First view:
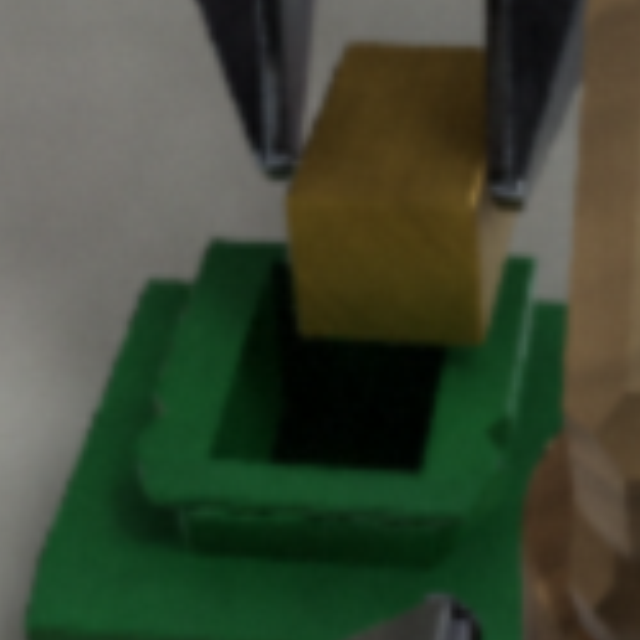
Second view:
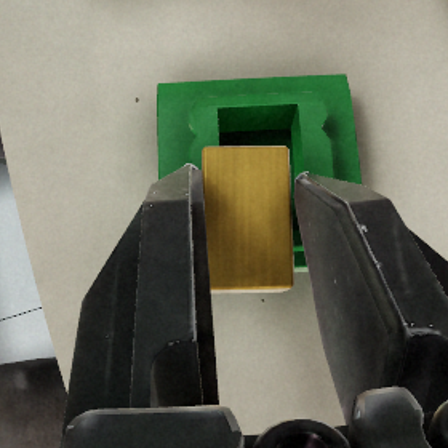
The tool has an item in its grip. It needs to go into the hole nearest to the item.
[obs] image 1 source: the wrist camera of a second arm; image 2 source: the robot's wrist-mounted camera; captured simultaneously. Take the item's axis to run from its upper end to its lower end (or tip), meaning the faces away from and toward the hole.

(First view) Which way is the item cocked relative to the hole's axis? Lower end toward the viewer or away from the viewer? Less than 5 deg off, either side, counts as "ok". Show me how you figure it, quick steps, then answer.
Lower end at x=416, y=259
10 mm back along its center line: x=409, y=160
If it were straight, that would be at x=412, y=161
The difference has a component of 1.4 px away from the viewer
At about 6.46 px/mm, that's 1.4 / 6.46 = 0.2 mm
Its upper end leans asin(0.2 / 10) = 1° that way, so its lower end points toward the viewer
Answer: ok
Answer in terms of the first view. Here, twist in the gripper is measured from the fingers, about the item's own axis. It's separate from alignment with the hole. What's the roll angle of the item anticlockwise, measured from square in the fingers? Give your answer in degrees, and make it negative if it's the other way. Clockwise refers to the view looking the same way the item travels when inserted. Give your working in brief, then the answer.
Across its lower end, its midline runs from x=328, y=254 to x=506, y=264
Square in the fingers, that would run from x=327, y=257 to x=507, y=261
So it's rolled about 3° clockwise
Answer: -3
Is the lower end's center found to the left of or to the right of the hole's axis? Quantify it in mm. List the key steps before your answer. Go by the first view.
Lower end at x=416, y=259, hole at x=341, y=361
Gap along the axis ≈ 1.9 mm
Pushed straight in, it lands at x=417, y=276
Its miss has a component of 81.3 px to the right
Scale that way ≈ 11.55 px/mm
Offset = 81.3 / 11.55 = 7.0 mm
Answer: 7.0 mm right
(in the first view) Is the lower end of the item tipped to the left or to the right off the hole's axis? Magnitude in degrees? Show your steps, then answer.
Lower end at x=416, y=259
10 mm back along its center line: x=409, y=160
If it were straight, that would be at x=412, y=161
The difference has a component of 2.9 px to the left
At about 11.75 px/mm, that's 2.9 / 11.75 = 0.2 mm
Its upper end leans asin(0.2 / 10) = 1° that way, so its lower end points to the right
Answer: 1 deg right
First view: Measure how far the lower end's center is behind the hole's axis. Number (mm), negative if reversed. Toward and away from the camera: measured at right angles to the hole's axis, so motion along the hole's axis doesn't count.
11.6
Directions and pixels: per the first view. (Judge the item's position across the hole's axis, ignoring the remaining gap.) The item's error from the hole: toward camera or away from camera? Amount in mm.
Away from camera, 11.6 mm.
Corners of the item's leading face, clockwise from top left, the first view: x=356, y=175, x=527, y=183, x=484, y=352, x=296, y=341
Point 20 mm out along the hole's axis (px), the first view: x=326, y=158
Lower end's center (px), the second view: x=243, y=227
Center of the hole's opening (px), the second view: x=262, y=167
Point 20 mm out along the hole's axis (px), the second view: x=268, y=137
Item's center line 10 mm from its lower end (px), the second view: x=246, y=219
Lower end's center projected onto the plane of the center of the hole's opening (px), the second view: x=243, y=229
